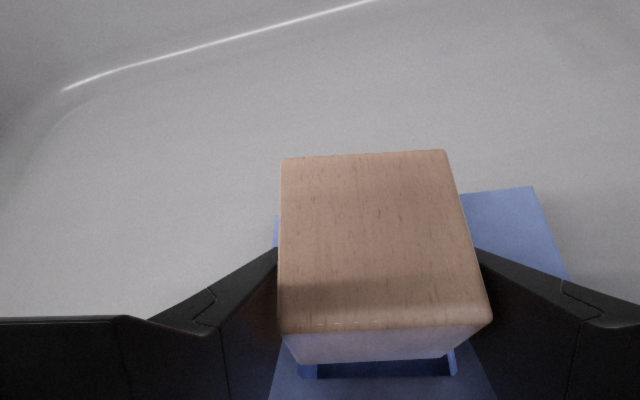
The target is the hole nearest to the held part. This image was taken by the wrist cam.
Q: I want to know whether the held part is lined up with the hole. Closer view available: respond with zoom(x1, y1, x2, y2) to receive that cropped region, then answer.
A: zoom(240, 60, 580, 400)
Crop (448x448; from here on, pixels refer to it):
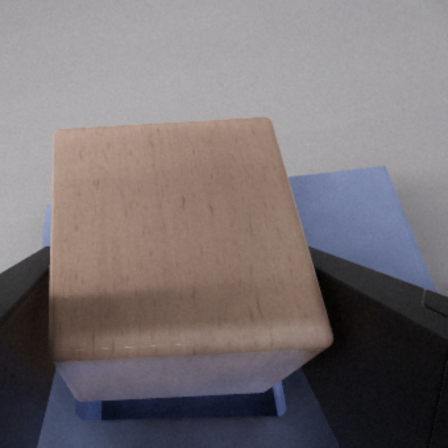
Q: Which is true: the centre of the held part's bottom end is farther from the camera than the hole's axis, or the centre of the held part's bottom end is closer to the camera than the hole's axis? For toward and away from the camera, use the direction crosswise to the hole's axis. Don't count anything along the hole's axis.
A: farther
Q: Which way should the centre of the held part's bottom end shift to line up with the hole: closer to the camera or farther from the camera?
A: closer
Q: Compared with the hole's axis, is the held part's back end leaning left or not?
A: no
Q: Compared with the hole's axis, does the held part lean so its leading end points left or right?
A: left
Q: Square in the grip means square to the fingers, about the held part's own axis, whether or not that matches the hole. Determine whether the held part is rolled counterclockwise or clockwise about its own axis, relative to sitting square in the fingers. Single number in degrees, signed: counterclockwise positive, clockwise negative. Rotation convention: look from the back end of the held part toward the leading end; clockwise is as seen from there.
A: 2
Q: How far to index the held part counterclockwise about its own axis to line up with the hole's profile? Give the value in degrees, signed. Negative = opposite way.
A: -3
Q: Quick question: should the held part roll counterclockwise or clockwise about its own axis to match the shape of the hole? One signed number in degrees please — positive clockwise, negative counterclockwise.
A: 3
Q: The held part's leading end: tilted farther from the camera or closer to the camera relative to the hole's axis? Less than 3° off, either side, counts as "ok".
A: farther
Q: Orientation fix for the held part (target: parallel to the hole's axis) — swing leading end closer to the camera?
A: yes
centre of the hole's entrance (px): (170, 313)
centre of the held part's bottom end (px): (161, 301)
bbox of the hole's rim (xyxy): [74, 222, 287, 420]
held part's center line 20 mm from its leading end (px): (166, 272)
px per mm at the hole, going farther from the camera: 3.6
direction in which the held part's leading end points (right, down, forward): [0.04, 0.53, 0.85]
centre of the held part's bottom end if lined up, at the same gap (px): (167, 303)
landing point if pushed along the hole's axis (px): (164, 311)
